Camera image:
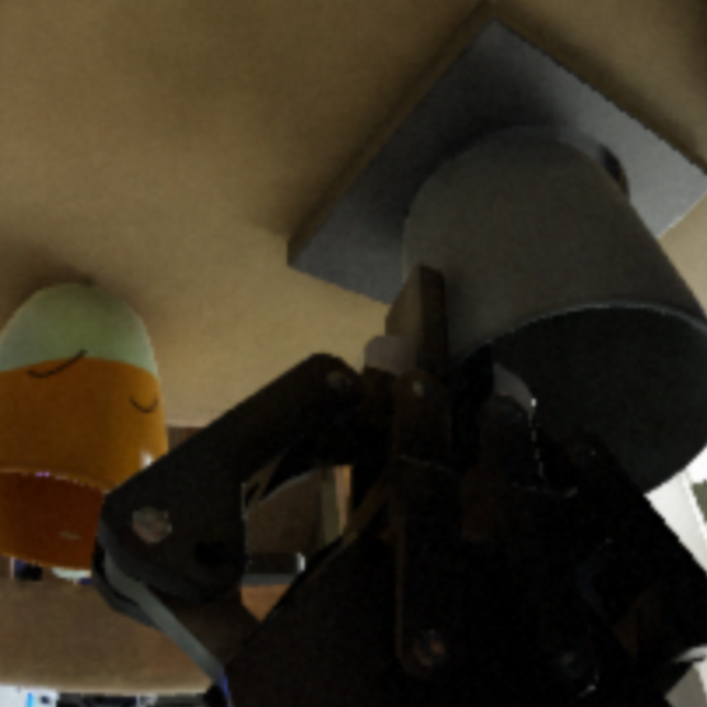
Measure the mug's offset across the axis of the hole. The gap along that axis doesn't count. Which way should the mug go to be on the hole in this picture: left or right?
right
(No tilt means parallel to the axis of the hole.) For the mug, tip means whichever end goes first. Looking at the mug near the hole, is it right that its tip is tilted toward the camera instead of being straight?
No
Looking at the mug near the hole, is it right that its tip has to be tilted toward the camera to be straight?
Yes
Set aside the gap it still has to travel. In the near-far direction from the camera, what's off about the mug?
It's too near the camera.
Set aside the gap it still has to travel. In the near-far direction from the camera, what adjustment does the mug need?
Move it farther from the camera.
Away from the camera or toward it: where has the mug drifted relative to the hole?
Toward it
